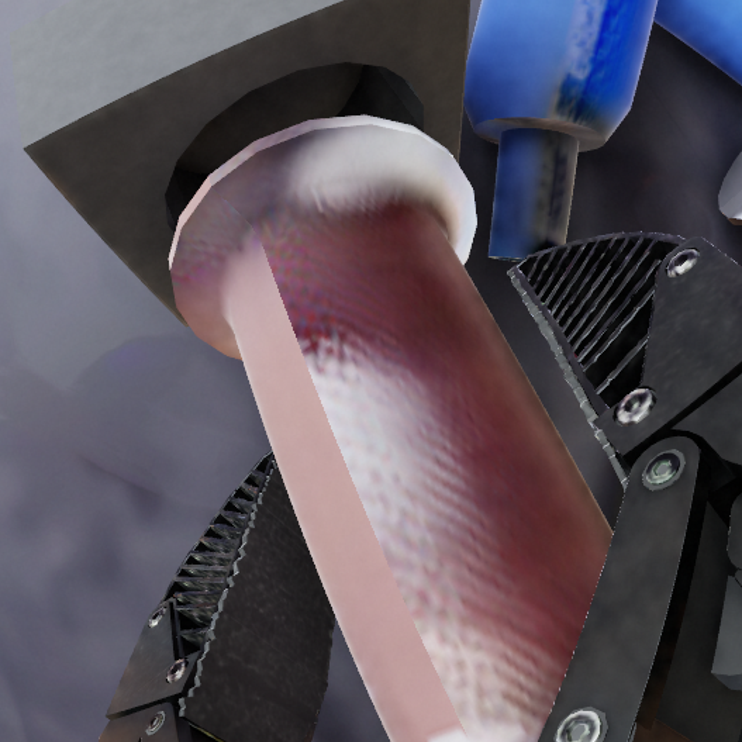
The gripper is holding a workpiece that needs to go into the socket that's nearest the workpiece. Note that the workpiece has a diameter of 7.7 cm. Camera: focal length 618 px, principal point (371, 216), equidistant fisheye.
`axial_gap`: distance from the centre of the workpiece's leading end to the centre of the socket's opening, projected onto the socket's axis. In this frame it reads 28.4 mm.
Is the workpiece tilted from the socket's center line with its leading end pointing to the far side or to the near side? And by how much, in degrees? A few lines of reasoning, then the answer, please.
If it were straight, the workpiece would be seen about 63° from end-on
It's seen about 45° from end-on
Its tail end leans 63 - 45 = 18° to the near side, so its leading end points to the far side
Answer: Far side, 18°
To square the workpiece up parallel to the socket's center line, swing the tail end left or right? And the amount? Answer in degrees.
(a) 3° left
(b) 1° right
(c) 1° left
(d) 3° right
d
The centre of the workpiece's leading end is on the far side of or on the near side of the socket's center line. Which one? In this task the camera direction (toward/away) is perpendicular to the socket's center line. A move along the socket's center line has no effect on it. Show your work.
Leading end at (327, 254), socket at (301, 174)
Gap along the axis ≈ 28.4 mm
Pushed straight in, it lands at (283, 170)
Its miss has a component of 11.7 px to the near side
Scale that way ≈ 2.09 px/mm
Offset = 11.7 / 2.09 = 5.6 mm
Answer: Near side
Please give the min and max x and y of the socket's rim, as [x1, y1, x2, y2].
[165, 63, 423, 259]
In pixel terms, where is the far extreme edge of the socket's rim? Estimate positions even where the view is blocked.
(332, 233)
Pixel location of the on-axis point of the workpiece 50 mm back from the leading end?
(400, 420)
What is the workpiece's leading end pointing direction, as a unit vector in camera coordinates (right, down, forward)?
[-0.33, -0.61, 0.72]
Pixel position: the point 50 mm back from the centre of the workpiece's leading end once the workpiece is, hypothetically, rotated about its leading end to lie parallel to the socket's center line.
(426, 432)
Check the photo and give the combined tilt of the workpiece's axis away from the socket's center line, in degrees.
18°
